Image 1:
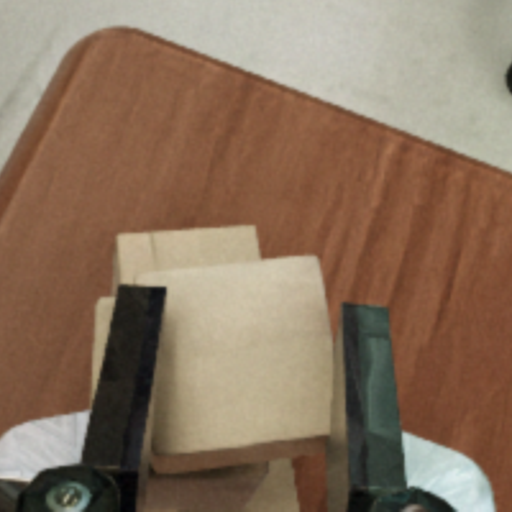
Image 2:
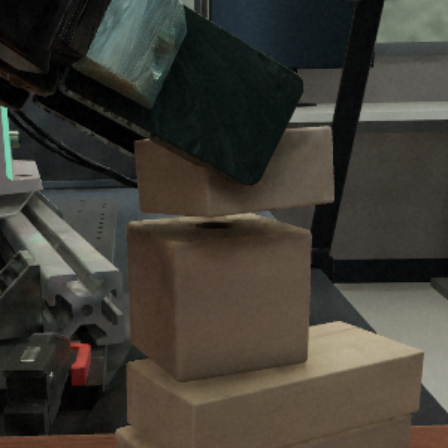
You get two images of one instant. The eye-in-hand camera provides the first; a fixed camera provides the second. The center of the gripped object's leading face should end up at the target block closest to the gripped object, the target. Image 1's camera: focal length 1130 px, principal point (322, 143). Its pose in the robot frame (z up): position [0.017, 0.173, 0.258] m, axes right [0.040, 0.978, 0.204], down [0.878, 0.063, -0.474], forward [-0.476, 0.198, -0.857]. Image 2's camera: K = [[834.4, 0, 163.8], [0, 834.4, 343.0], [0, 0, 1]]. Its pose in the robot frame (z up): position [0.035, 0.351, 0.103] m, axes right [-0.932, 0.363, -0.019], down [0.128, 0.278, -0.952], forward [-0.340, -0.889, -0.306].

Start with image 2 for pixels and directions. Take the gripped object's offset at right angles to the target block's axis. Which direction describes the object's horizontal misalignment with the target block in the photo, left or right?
Right
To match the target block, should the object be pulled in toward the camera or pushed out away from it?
Pushed out
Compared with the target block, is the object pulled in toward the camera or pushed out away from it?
Pulled in
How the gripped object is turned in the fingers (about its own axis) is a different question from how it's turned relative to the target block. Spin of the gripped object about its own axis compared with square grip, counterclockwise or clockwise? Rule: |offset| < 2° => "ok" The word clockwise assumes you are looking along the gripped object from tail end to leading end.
Counterclockwise
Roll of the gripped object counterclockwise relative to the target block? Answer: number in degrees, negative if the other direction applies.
7
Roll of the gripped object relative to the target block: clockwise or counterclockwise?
Counterclockwise
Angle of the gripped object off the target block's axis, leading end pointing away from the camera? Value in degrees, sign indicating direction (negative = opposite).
-4
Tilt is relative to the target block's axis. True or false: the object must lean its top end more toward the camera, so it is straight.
True
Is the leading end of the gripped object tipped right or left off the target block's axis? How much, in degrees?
Right, 3°
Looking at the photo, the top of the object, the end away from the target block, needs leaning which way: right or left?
right
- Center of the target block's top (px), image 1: (181, 383)
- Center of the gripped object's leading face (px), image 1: (233, 375)
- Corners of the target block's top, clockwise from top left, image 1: (95, 294), (266, 299), (271, 476), (86, 477)
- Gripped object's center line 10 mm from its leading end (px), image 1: (236, 358)
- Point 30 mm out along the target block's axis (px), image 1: (201, 322)
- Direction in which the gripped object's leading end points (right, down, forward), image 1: [-0.11, 0.46, 0.88]
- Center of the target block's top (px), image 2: (215, 224)
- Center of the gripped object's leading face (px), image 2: (232, 207)
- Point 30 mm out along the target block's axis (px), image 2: (215, 76)
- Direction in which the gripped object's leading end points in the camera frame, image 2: [0.07, 0.97, 0.23]
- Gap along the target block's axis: 5 mm
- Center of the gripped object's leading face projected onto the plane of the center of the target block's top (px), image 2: (232, 230)
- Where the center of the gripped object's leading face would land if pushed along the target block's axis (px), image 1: (230, 383)
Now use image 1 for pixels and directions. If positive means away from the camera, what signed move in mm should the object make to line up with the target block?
-3 mm
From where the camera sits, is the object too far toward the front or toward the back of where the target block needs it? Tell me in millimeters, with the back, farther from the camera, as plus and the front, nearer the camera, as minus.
+3 mm
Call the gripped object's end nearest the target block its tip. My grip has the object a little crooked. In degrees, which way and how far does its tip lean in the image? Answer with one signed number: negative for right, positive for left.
-4°
